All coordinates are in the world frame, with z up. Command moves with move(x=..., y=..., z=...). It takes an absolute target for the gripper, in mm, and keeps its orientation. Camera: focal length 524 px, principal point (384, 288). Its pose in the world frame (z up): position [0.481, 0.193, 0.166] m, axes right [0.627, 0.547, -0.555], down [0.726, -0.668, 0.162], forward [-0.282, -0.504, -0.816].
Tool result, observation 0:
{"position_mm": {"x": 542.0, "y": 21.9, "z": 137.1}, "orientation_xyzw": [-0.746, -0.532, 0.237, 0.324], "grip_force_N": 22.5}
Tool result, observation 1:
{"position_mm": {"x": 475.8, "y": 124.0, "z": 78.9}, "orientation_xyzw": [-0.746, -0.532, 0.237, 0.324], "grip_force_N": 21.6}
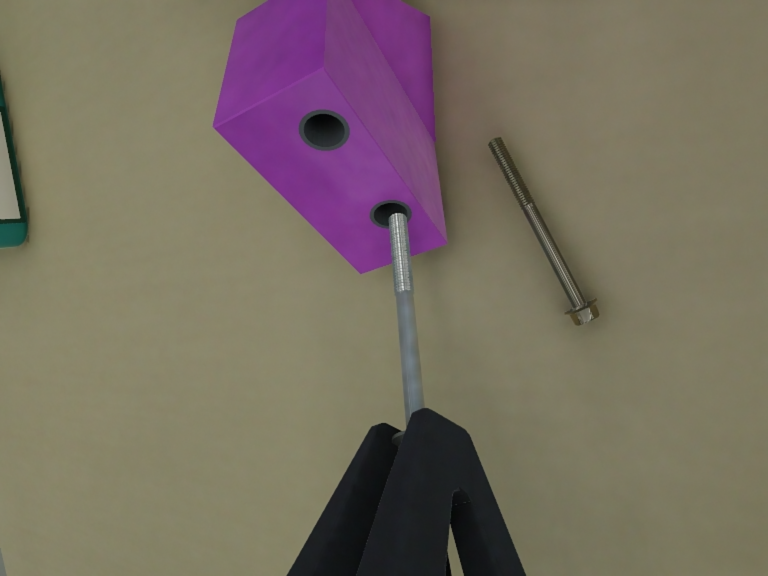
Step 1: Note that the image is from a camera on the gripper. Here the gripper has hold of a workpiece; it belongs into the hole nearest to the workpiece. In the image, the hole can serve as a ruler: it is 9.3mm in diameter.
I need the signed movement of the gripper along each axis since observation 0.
{"x": -66.2, "y": 102.1, "z": -58.2}
